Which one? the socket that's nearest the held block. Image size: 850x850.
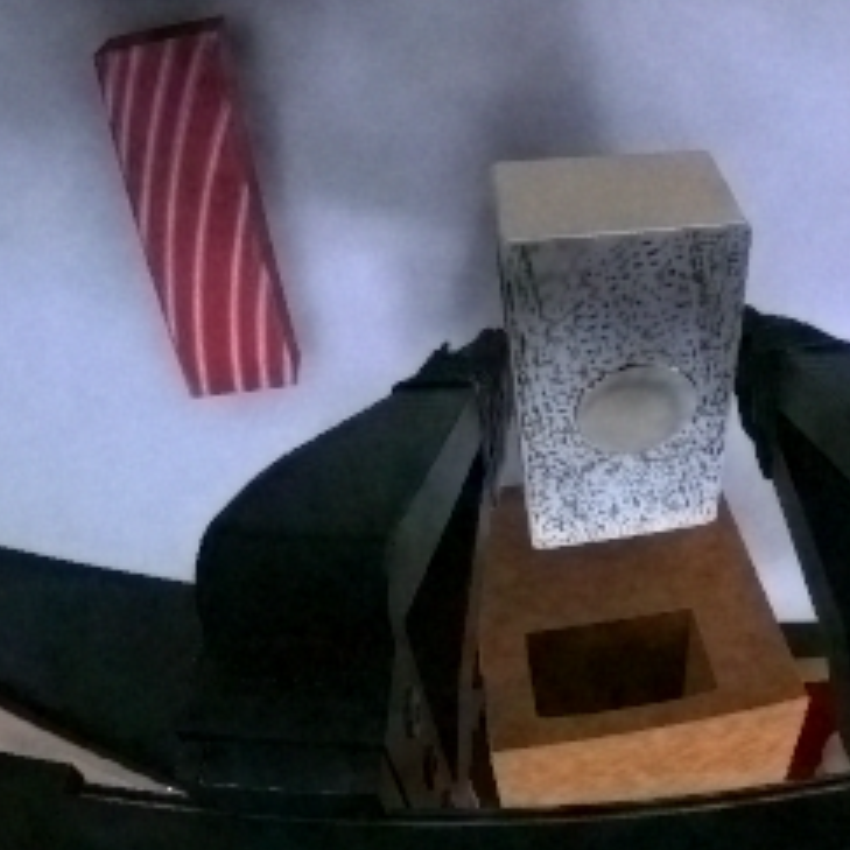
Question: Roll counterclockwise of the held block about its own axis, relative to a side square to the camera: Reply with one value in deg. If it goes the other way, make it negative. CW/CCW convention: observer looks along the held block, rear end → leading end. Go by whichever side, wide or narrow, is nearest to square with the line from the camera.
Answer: 10

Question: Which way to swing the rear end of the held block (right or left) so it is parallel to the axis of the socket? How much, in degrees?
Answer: 0°

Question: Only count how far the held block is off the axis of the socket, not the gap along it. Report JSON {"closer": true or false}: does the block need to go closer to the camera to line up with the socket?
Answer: {"closer": true}

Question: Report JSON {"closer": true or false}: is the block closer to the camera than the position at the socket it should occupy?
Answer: {"closer": false}

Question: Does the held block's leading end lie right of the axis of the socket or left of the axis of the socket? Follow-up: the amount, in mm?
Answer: left, 0.6 mm

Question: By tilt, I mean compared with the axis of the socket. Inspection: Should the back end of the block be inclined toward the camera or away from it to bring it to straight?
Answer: The back end should be inclined 9° away from the camera.

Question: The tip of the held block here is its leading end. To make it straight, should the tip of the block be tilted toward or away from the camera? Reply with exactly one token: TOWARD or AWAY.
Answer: TOWARD

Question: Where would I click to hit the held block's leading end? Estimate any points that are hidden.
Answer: (615, 494)

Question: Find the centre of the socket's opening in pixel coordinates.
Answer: (618, 662)

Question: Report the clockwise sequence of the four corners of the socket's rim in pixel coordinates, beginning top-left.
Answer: (523, 633), (691, 607), (719, 691), (537, 721)

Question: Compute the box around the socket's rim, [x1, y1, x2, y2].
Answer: [523, 607, 719, 721]

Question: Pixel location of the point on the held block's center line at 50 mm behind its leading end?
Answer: (614, 305)

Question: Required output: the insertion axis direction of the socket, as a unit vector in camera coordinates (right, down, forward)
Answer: [0.04, 0.87, 0.49]

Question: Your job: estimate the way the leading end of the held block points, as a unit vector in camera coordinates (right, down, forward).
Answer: [0.03, 0.79, 0.62]

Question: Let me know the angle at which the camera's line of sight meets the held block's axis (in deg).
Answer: 37°

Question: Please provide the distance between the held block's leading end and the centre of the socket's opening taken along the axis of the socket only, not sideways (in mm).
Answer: 30.6 mm

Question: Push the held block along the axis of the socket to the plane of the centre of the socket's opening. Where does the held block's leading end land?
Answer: (616, 592)
